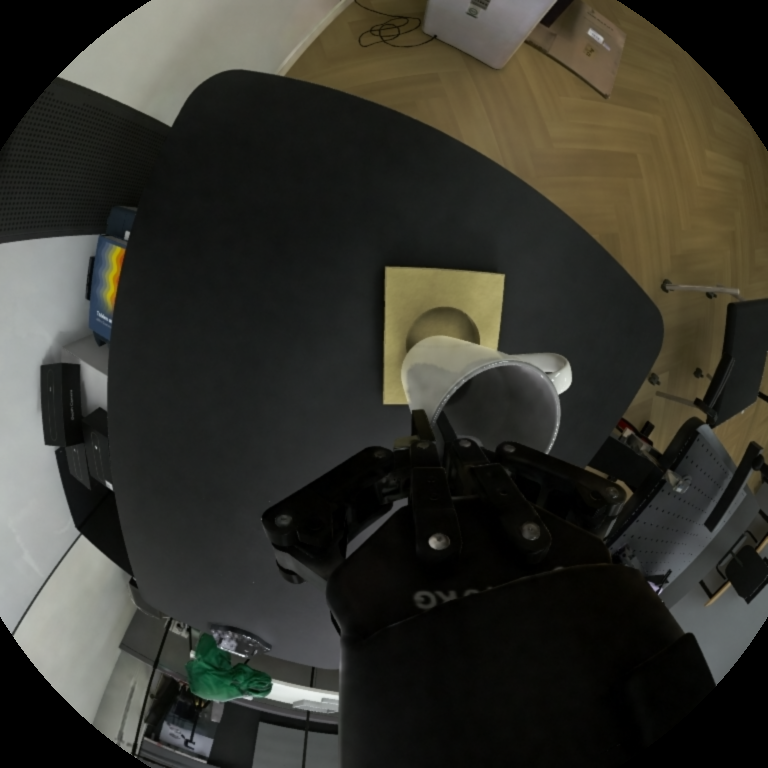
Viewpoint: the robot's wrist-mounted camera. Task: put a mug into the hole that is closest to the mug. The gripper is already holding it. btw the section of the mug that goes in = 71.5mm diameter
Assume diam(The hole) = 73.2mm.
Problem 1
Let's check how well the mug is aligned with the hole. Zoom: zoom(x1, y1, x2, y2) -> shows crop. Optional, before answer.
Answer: zoom(290, 230, 570, 510)
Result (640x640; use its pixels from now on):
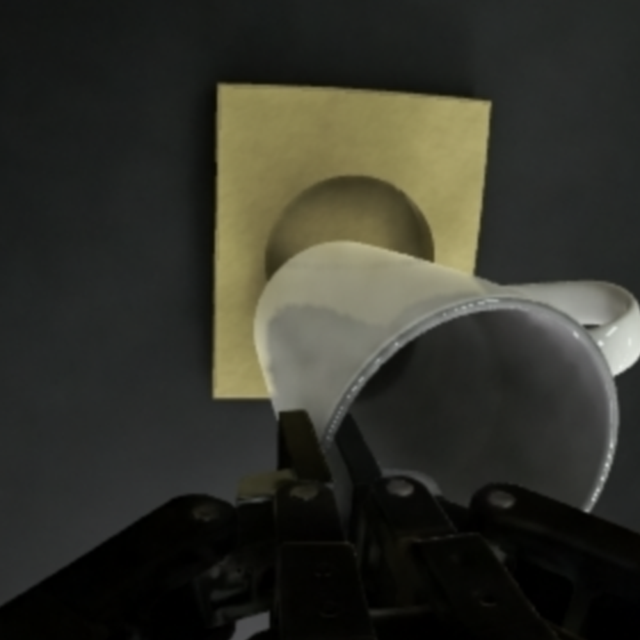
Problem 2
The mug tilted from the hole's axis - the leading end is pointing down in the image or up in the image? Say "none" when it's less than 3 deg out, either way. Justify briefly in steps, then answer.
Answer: Leading end at [337, 324]
50 mm back along its center line: [377, 365]
If it were straight, that would be at [363, 376]
The difference has a component of 10.6 px up in the image
At about 2.73 px/mm, that's 10.6 / 2.73 = 3.9 mm
Its tail end leans asin(3.9 / 50) = 4° that way, so its leading end points down in the image
Answer: down
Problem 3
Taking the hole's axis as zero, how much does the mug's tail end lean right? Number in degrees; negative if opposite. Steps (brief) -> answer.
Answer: Leading end at [337, 324]
50 mm back along its center line: [377, 365]
If it were straight, that would be at [363, 376]
The difference has a component of 13.0 px right
At about 2.87 px/mm, that's 13.0 / 2.87 = 4.5 mm
Its tail end leans asin(4.5 / 50) = 5° that way, so its leading end points left
Answer: +5
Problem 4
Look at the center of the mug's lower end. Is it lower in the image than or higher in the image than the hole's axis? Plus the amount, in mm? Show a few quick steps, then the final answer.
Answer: Leading end at [337, 324], hole at [351, 261]
Gap along the axis ≈ 19.6 mm
Pushed straight in, it lands at [329, 309]
Its miss has a component of 47.8 px down in the image
Scale that way ≈ 2.27 px/mm
Offset = 47.8 / 2.27 = 21.1 mm
Answer: lower, 21.1 mm
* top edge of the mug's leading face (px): [340, 240]
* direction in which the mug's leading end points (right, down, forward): [-0.11, -0.31, 0.95]
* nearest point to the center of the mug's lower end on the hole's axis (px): [361, 274]
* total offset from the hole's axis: 22.7 mm
